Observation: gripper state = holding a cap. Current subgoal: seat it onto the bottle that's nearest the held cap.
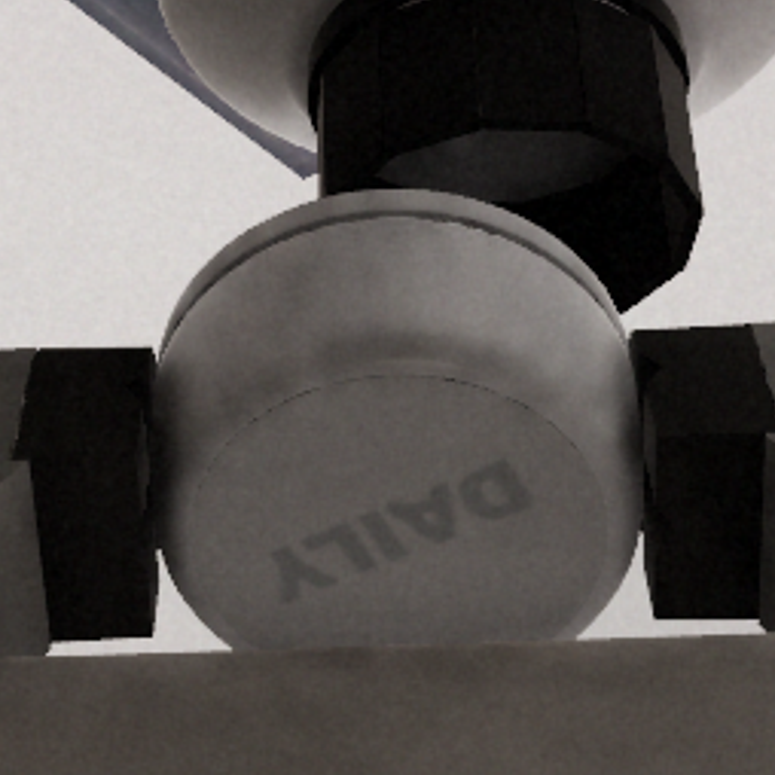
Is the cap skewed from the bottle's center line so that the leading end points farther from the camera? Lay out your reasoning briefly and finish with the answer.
If it were straight, the cap would be seen about 59° from end-on
It's seen about 40° from end-on
Its tail end leans 59 - 40 = 19° closer to the camera, so its leading end points farther from the camera
Answer: yes
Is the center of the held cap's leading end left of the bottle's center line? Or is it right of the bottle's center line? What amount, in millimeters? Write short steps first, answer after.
Leading end at [393, 380], bottle at [509, 235]
Gap along the axis ≈ 14.4 mm
Pushed straight on, it lands at [388, 238]
Its miss has a component of 121.4 px left
Scale that way ≈ 11.23 px/mm
Offset = 121.4 / 11.23 = 10.8 mm
Answer: left, 10.8 mm
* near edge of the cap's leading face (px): [377, 185]
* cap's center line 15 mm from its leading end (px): [397, 504]
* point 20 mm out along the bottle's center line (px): [526, 436]
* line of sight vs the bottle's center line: 56°
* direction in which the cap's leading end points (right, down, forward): [0.01, -0.47, 0.88]
